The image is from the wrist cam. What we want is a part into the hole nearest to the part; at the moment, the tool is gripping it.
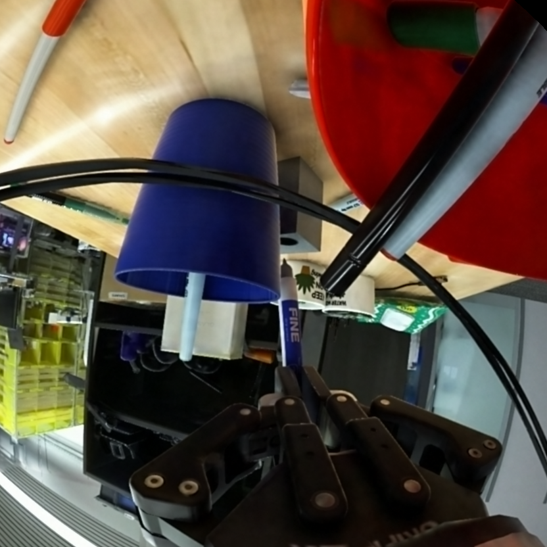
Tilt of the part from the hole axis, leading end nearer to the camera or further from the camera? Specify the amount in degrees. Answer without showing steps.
Further, 10.7°
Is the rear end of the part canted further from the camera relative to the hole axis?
No
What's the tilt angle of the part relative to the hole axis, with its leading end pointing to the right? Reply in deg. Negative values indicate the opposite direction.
-9.7
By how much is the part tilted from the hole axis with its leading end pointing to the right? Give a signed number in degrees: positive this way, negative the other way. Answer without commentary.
-9.7
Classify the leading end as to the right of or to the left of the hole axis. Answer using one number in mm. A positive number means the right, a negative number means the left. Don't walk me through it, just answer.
0
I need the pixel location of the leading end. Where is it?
[284, 258]
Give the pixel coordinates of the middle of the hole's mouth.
[285, 241]
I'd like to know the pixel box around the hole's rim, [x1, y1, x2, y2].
[274, 237, 297, 245]
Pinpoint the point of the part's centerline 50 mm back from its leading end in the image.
[290, 339]
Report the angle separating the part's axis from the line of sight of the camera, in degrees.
63.5°
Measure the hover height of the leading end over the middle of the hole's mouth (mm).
11 mm
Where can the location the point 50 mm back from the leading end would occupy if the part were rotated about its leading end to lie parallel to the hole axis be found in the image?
[275, 340]
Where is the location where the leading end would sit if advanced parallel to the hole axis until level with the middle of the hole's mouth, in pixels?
[285, 241]
